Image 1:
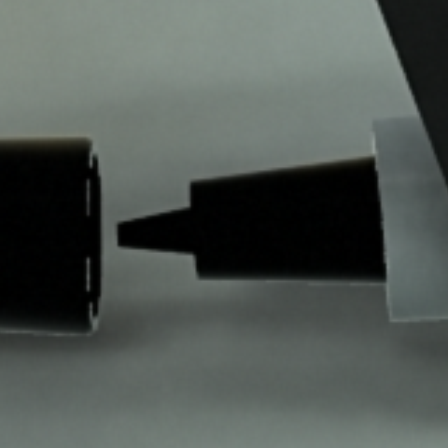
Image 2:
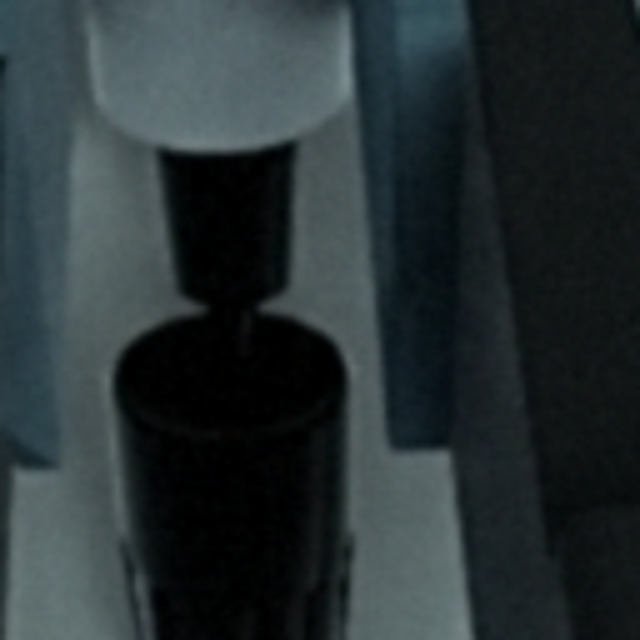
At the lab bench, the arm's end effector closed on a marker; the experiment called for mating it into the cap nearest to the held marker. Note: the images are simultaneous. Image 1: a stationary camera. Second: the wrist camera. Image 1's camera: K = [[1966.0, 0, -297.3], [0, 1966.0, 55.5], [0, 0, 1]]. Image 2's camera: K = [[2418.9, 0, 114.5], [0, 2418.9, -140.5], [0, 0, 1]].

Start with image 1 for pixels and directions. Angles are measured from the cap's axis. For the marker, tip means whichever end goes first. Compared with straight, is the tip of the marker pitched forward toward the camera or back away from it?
The tip is pitched back away from the camera.
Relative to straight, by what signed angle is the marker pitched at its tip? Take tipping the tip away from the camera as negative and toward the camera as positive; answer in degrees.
-2°
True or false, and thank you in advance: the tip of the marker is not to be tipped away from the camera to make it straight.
True
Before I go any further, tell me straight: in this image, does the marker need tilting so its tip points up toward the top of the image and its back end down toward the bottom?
Yes
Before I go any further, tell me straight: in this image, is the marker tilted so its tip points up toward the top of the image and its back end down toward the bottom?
No
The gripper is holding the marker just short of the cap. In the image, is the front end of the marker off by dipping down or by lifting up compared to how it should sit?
down
